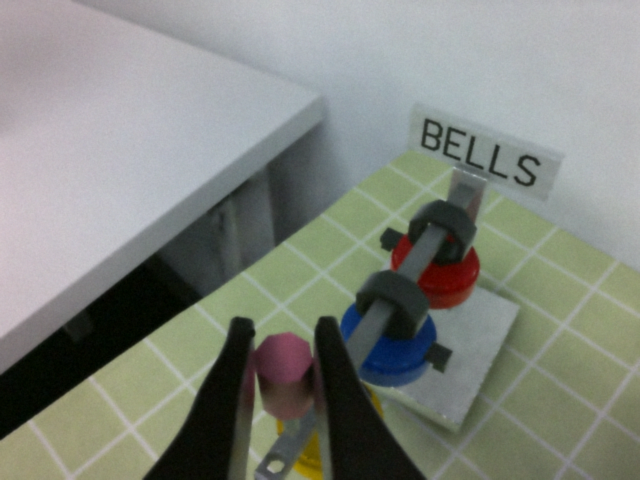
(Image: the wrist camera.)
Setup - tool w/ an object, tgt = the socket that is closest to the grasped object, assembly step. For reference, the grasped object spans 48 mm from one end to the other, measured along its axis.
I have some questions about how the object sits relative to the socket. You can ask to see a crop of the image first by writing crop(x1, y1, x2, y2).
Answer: crop(220, 360, 340, 480)
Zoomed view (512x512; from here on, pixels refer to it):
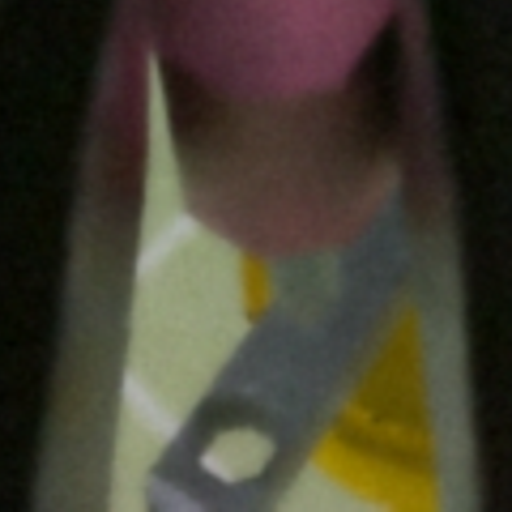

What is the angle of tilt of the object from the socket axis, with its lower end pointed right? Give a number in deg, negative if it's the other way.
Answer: 0
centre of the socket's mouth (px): [235, 438]
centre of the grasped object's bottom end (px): [307, 313]
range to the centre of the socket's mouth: 22.6 cm
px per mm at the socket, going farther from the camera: 12.0
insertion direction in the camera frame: [0.01, 0.66, 0.75]
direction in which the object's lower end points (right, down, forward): [0.01, 0.66, 0.75]
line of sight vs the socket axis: 21°
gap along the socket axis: 24.2 mm
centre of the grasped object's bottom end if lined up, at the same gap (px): [215, 316]
